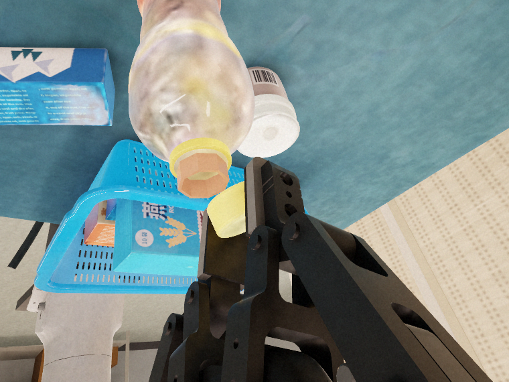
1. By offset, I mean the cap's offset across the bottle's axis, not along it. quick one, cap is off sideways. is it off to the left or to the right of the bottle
to the right
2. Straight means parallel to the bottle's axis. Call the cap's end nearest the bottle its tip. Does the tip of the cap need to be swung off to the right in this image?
Yes.
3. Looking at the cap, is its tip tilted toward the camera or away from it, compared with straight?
toward
